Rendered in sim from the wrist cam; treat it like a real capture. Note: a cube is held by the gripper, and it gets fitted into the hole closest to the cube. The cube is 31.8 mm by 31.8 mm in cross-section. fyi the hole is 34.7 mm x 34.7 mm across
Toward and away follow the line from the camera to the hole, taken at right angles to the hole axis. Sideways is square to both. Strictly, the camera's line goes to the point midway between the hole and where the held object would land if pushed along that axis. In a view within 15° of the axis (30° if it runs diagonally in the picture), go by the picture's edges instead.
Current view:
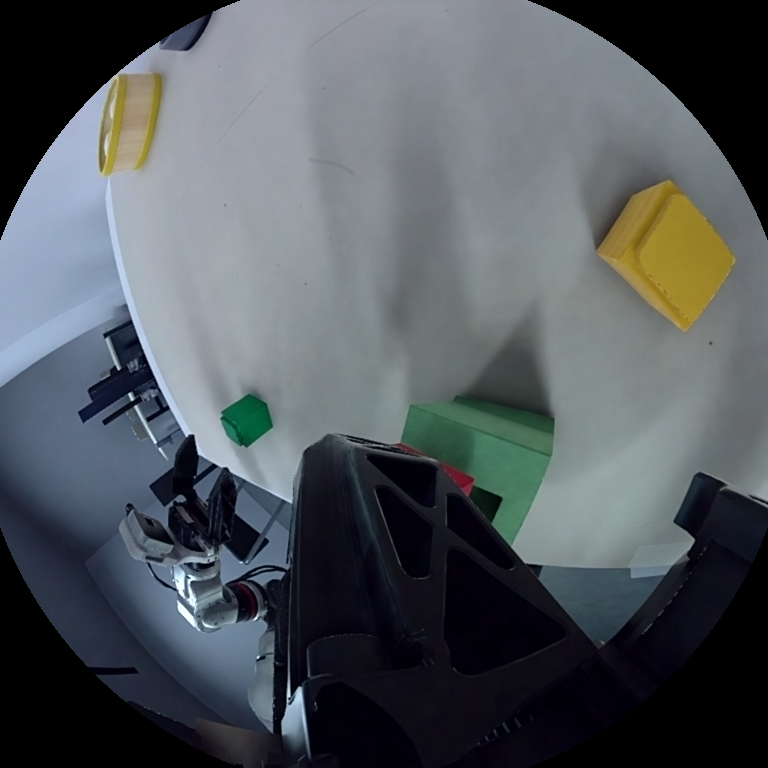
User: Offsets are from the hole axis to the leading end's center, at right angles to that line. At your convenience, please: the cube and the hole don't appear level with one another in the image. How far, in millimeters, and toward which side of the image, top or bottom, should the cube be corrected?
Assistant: Toward the bottom, 11.2 mm
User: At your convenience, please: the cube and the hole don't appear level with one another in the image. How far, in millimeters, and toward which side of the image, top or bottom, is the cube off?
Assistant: Toward the top, 11.2 mm
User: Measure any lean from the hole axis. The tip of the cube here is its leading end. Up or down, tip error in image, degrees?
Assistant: Down 5°
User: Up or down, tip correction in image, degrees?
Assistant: Up 5°
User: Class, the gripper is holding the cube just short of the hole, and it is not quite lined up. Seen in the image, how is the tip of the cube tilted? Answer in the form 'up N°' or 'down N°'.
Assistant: down 5°
